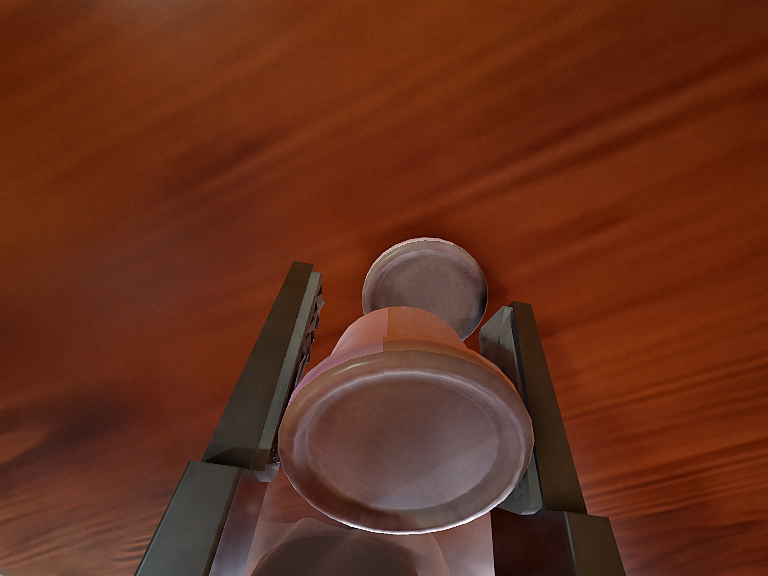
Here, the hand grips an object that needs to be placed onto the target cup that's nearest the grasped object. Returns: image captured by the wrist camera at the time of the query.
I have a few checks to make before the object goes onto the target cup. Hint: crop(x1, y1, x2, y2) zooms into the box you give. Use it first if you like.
crop(240, 180, 560, 500)
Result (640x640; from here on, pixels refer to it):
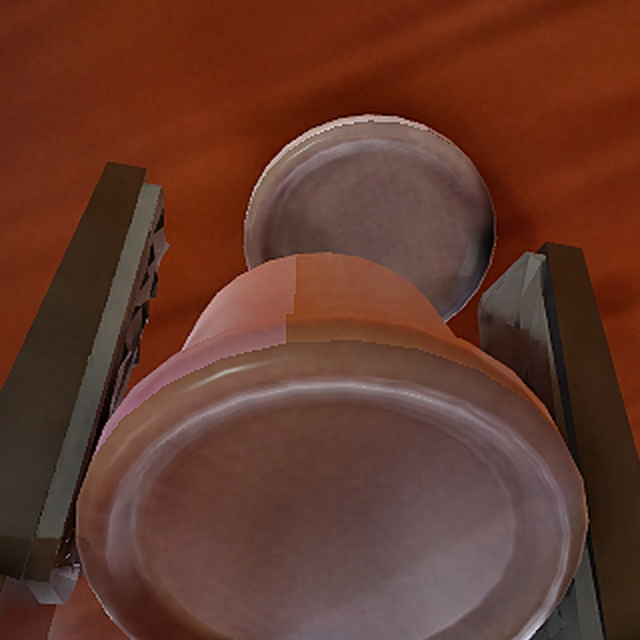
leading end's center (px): (318, 362)
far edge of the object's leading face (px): (333, 459)
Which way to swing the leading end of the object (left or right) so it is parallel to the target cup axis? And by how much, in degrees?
right, 1 deg
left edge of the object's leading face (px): (192, 377)
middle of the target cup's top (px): (369, 246)
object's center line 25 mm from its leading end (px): (329, 553)
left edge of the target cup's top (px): (244, 261)
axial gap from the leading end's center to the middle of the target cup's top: 3.0 cm
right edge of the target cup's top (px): (499, 230)
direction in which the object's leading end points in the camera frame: [0.01, -0.40, 0.92]
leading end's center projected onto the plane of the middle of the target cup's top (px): (313, 247)
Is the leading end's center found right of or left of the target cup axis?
left
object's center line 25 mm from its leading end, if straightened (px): (325, 554)
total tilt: 1 deg
